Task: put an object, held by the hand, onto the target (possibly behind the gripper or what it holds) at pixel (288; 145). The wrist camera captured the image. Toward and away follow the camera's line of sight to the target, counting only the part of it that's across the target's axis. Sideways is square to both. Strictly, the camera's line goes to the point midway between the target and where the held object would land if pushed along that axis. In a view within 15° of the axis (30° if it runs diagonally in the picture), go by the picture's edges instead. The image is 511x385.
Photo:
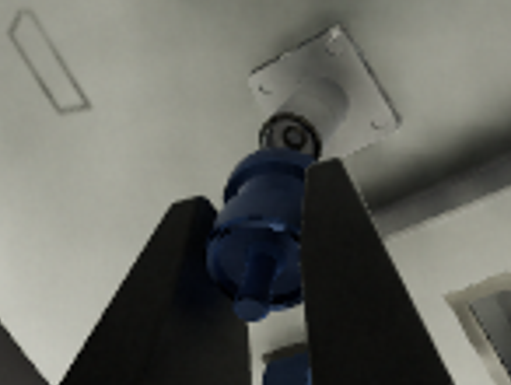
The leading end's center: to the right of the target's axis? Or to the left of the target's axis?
right
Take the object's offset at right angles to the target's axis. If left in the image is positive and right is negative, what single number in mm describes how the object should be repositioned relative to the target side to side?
+3.2 mm
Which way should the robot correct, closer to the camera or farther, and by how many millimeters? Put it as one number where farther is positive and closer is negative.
-5.1 mm
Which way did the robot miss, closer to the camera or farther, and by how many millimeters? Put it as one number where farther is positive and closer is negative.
+5.1 mm
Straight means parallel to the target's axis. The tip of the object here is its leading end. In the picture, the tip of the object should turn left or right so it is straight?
right
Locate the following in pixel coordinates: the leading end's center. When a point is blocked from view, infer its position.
(282, 196)
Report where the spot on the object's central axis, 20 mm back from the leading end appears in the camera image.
(254, 296)
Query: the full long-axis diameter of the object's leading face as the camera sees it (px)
114 px
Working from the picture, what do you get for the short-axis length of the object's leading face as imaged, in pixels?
95 px
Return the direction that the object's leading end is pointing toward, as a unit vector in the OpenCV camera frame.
[0.14, -0.41, 0.90]
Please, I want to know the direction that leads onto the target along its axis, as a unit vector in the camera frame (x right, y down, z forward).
[0.31, -0.35, 0.88]
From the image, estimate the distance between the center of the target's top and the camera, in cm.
8.8 cm
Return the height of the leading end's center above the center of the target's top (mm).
2.6 mm
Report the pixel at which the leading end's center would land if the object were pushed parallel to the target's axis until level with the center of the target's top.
(289, 186)
